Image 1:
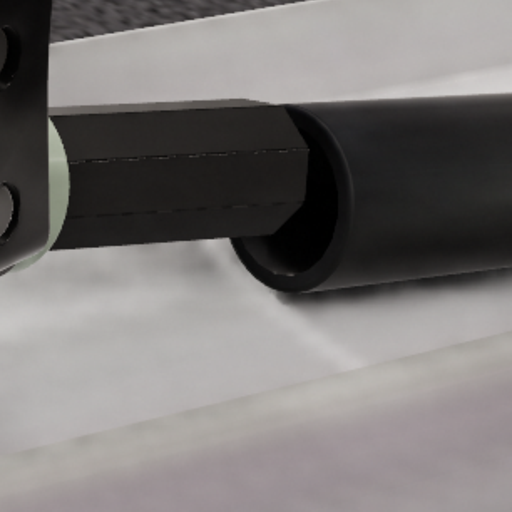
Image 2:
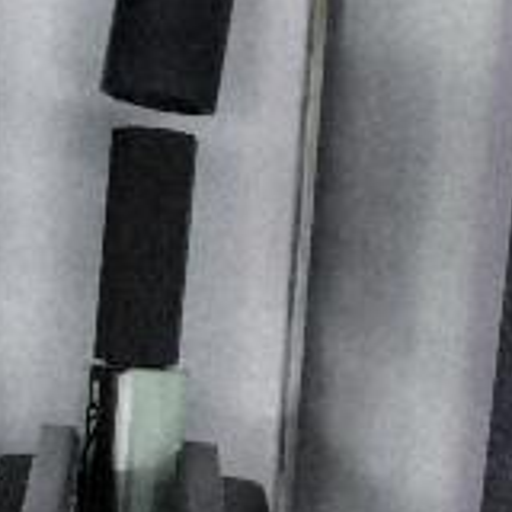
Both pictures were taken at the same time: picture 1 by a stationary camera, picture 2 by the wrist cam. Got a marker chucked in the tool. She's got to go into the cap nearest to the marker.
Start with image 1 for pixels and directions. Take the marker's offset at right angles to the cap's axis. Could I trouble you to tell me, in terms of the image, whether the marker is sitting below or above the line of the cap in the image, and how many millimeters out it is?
Above, 3.4 mm
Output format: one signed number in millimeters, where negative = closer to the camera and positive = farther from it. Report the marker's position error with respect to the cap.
-2.1
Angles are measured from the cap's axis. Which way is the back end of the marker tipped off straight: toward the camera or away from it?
The back end is tipped toward the camera.
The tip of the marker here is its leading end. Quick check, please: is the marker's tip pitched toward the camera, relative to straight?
No
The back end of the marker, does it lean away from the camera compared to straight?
No
